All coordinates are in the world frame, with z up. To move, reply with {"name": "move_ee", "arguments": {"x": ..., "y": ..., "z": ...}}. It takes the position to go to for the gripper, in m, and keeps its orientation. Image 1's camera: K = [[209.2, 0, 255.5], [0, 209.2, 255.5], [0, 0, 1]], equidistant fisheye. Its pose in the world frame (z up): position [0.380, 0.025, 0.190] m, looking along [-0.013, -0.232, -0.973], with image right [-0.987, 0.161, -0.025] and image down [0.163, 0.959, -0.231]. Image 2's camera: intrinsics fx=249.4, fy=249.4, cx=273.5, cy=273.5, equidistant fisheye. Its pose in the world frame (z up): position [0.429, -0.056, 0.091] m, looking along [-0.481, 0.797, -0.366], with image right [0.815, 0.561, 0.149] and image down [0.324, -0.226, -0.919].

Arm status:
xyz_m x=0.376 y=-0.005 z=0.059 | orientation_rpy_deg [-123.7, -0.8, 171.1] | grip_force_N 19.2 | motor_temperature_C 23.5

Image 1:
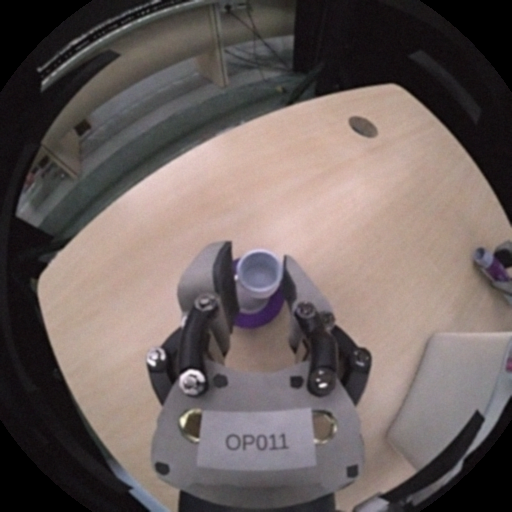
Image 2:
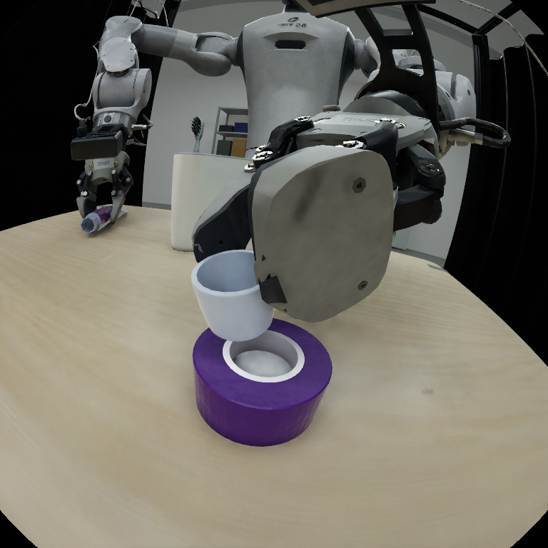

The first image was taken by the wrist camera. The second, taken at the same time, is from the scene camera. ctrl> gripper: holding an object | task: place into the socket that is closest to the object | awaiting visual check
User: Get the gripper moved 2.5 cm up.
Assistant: {"name": "move_ee", "arguments": {"x": 0.376, "y": -0.005, "z": 0.084}}
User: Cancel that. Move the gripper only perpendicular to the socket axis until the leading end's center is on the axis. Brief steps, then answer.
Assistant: Now at x=0.376 y=-0.005 z=0.059
Move by x=0.010 y=0.005 z=0.000
x: 0.376 + 0.010 = 0.386
y: -0.005 + 0.005 = 0.000
z: 0.059 + 0.000 = 0.059
So: {"name": "move_ee", "arguments": {"x": 0.386, "y": 0.000, "z": 0.059}}
